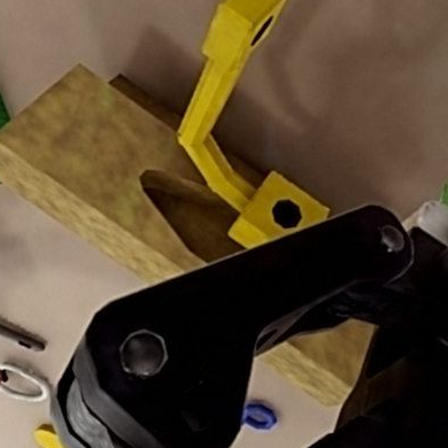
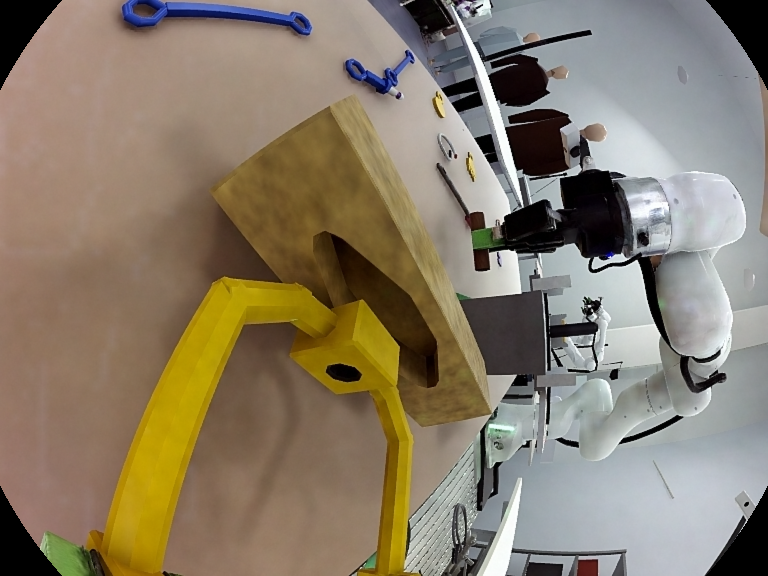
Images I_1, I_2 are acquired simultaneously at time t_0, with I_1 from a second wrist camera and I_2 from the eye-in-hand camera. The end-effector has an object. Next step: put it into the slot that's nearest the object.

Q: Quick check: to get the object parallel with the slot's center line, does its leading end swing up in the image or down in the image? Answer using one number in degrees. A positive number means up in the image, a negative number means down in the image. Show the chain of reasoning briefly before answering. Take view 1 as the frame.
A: Leading end at (272, 229)
50 mm back along its center line: (324, 172)
If it were straight, that would be at (324, 179)
The difference has a component of 7.0 px up in the image
At about 2.98 px/mm, that's 7.0 / 2.98 = 2.3 mm
Its rear end leans asin(2.3 / 50) = 3° that way, so its leading end points down in the image
=> 3
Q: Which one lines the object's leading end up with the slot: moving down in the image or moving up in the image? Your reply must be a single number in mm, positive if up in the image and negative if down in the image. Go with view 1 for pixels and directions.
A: -5.1
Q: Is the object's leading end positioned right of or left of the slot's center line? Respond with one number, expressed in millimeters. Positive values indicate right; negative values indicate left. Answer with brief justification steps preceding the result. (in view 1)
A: Leading end at (272, 229), slot at (238, 241)
Gap along the axis ≈ 3.3 mm
Pushed straight in, it lands at (269, 232)
Its miss has a component of 30.1 px right
Scale that way ≈ 2.63 px/mm
Offset = 30.1 / 2.63 = 11.4 mm
=> 11.4
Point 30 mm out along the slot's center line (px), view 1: (264, 214)
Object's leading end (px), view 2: (351, 331)
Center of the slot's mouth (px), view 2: (389, 330)
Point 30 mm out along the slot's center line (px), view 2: (383, 411)
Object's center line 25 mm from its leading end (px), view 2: (338, 400)
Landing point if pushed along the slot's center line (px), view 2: (353, 324)
